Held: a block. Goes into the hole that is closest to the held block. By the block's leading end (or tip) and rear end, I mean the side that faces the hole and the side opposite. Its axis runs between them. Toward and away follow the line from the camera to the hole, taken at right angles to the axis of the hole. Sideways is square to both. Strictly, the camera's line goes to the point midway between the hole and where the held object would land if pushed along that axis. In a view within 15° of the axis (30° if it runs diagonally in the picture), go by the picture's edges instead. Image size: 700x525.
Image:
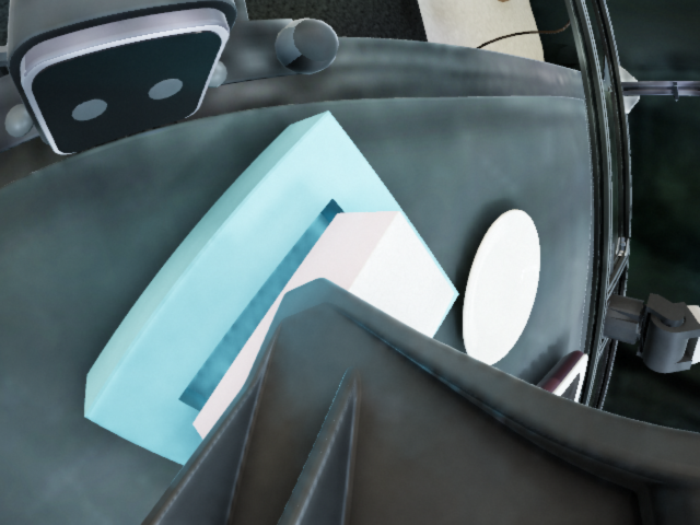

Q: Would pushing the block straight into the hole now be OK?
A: No. Tilt the block's rear end 5.7° down in the image, pivoting on its leading end. Move the block 2.1 mm up in the image and 2.2 mm towards the camera. Then slide it straight in.
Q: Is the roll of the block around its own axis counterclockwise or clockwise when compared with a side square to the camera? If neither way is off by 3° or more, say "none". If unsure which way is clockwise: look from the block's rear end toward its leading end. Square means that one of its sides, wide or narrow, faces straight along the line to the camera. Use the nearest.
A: clockwise
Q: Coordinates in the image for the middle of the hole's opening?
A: (298, 330)
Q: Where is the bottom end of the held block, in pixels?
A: (308, 346)
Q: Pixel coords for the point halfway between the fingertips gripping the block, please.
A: (348, 324)
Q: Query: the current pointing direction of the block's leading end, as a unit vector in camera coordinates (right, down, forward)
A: [-0.65, -0.08, 0.75]
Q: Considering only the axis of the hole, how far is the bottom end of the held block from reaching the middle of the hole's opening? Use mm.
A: 5.2 mm
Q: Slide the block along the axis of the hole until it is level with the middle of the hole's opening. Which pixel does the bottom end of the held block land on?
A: (299, 340)
